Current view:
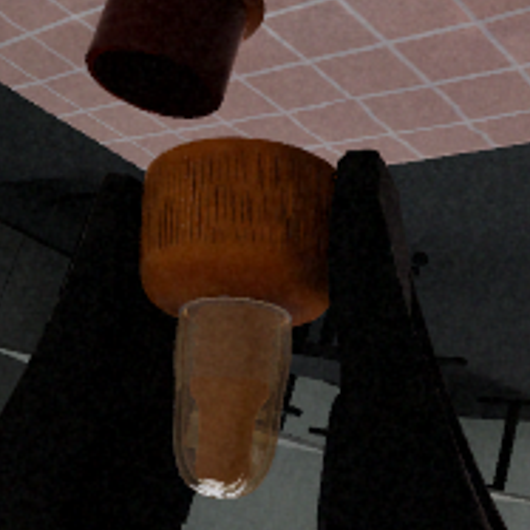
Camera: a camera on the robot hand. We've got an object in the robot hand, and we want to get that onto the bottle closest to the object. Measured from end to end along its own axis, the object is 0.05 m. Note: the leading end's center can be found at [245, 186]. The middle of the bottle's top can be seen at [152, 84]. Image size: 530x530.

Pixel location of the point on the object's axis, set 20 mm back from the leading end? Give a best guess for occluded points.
[235, 303]
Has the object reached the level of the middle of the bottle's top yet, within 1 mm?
no
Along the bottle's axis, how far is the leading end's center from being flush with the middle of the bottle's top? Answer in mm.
12.8 mm
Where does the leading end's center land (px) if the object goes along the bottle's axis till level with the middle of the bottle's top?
[264, 117]
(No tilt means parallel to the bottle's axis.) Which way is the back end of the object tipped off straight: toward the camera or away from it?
The back end is tipped toward the camera.
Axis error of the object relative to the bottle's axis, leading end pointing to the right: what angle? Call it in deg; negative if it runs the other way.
-9
